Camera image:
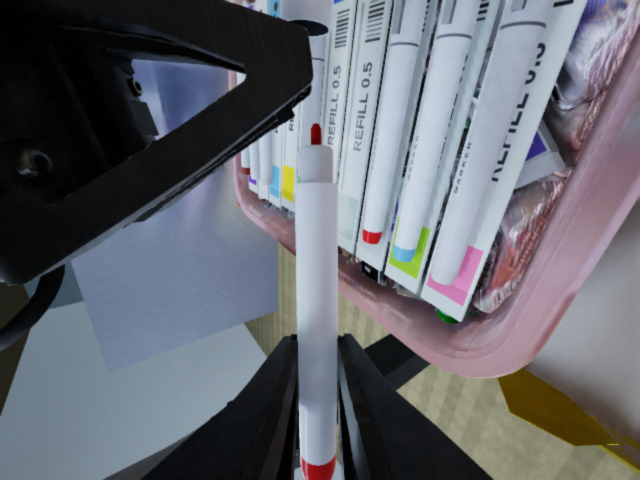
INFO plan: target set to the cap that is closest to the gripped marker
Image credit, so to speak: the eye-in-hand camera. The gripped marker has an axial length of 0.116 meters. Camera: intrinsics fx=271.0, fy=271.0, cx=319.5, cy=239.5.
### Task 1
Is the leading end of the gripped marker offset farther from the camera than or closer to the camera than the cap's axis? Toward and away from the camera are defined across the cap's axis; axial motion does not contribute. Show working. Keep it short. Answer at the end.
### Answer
Leading end at (316, 123), cap at (306, 28)
Gap along the axis ≈ 22.0 mm
Pushed straight in, it lands at (320, 34)
Its miss has a component of 4.6 px farther from the camera
Scale that way ≈ 1.32 px/mm
Offset = 4.6 / 1.32 = 3.5 mm
=> Farther
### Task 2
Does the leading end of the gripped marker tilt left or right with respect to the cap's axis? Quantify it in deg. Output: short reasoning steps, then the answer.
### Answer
Leading end at (316, 123)
50 mm back along its center line: (317, 286)
If it were straight, that would be at (308, 271)
The difference has a component of 7.8 px right
At about 2.91 px/mm, that's 7.8 / 2.91 = 2.7 mm
Its back end leans asin(2.7 / 50) = 3° that way, so its leading end points left
=> Left, 3 degrees
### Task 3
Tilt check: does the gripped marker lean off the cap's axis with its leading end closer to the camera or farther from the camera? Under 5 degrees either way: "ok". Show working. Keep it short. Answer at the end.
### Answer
Leading end at (316, 123)
50 mm back along its center line: (317, 286)
If it were straight, that would be at (308, 271)
The difference has a component of 18.9 px closer to the camera
At about 1.46 px/mm, that's 18.9 / 1.46 = 12.9 mm
Its back end leans asin(12.9 / 50) = 15° that way, so its leading end points farther from the camera
=> Farther
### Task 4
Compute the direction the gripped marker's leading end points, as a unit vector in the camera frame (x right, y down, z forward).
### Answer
[0.00, -0.99, -0.12]
